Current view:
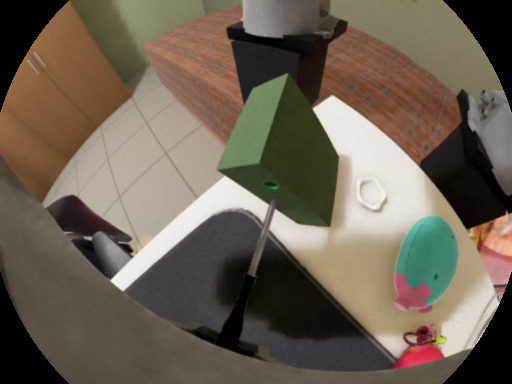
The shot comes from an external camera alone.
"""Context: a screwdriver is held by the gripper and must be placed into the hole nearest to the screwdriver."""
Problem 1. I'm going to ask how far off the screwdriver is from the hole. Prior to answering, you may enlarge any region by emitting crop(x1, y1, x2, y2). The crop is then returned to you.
crop(240, 160, 340, 260)
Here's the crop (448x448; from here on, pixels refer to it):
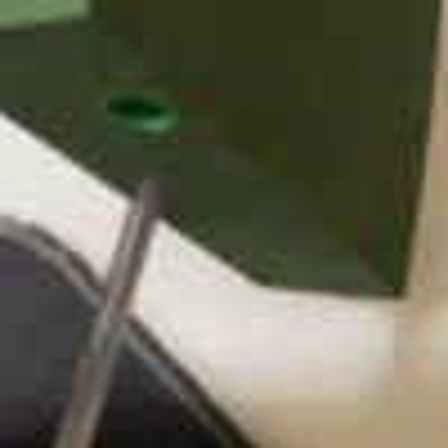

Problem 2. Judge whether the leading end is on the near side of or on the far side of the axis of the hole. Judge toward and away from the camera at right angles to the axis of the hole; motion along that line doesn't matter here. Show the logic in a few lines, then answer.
Leading end at (155, 170), hole at (139, 113)
Gap along the axis ≈ 3.3 mm
Pushed straight in, it lands at (163, 140)
Its miss has a component of 20.2 px to the far side
Scale that way ≈ 3.61 px/mm
Offset = 20.2 / 3.61 = 5.6 mm
Answer: far side

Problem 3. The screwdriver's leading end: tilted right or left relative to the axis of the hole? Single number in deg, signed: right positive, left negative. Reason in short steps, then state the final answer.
Leading end at (155, 170)
20 mm back along its center line: (98, 359)
If it were straight, that would be at (103, 360)
The difference has a component of 4.5 px left
At about 10.33 px/mm, that's 4.5 / 10.33 = 0.4 mm
Its tail end leans asin(0.4 / 20) = 1° that way, so its leading end points right
Answer: 1
